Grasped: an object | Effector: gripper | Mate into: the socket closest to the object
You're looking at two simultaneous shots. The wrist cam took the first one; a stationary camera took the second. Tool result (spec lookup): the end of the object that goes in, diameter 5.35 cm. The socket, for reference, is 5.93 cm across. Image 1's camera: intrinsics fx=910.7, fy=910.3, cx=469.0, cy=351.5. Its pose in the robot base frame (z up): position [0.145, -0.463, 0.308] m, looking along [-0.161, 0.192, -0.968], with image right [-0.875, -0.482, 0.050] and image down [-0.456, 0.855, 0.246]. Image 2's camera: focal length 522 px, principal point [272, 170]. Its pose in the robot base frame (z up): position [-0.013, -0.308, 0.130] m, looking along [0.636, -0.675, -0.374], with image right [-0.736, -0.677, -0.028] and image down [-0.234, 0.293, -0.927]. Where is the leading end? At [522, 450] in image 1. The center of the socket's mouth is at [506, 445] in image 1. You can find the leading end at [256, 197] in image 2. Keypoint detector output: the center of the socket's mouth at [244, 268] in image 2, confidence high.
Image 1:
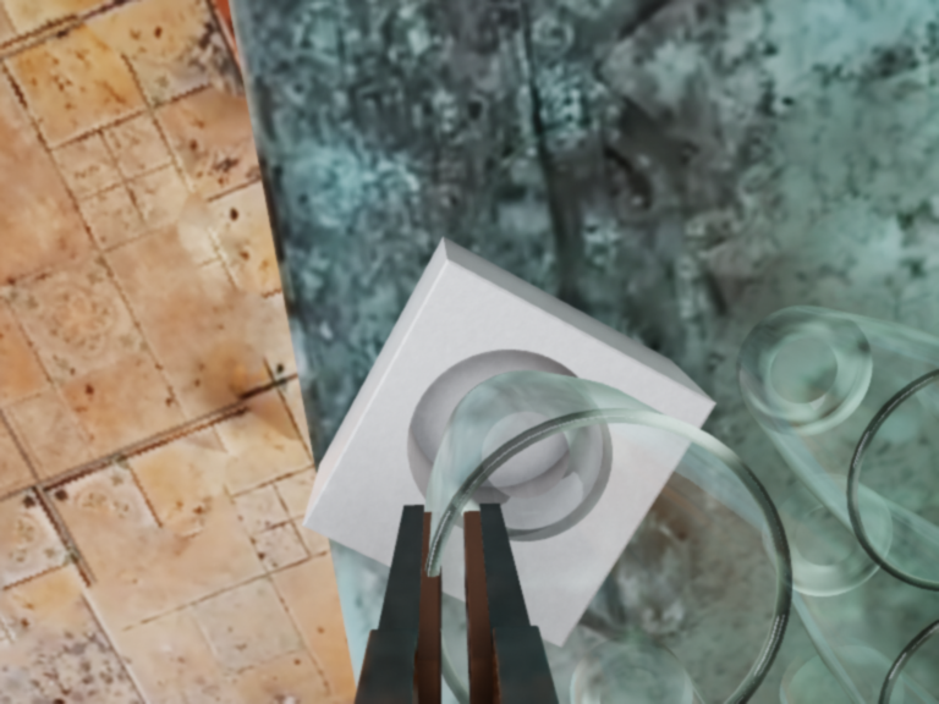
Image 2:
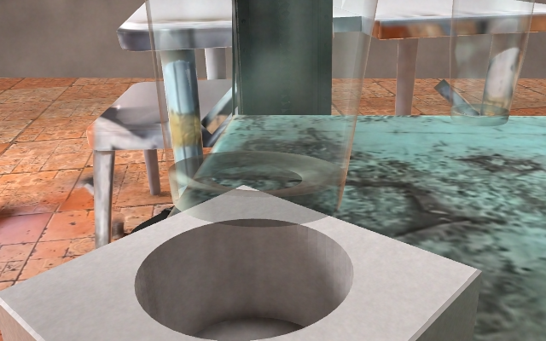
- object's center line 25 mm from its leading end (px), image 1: [536, 472]
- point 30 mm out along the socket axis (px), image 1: [516, 484]
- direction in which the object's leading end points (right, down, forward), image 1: [-0.08, -0.11, 0.99]
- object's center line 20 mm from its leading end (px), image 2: [259, 124]
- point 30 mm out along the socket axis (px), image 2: [239, 167]
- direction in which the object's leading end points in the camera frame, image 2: [-0.04, 0.96, 0.26]
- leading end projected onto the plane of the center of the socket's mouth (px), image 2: [259, 258]
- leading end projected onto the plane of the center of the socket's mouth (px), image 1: [515, 428]
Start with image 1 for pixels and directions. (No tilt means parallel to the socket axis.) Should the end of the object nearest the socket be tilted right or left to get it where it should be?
right
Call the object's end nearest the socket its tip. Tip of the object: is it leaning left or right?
Left.
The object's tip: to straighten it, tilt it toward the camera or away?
Toward, by 7°.
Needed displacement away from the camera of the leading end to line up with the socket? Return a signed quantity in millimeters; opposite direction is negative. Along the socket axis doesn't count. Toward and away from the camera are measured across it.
5
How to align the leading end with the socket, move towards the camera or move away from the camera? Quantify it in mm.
5 mm away
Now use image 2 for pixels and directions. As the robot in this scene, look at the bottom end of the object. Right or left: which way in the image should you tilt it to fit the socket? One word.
right
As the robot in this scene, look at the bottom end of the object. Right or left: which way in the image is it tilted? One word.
left
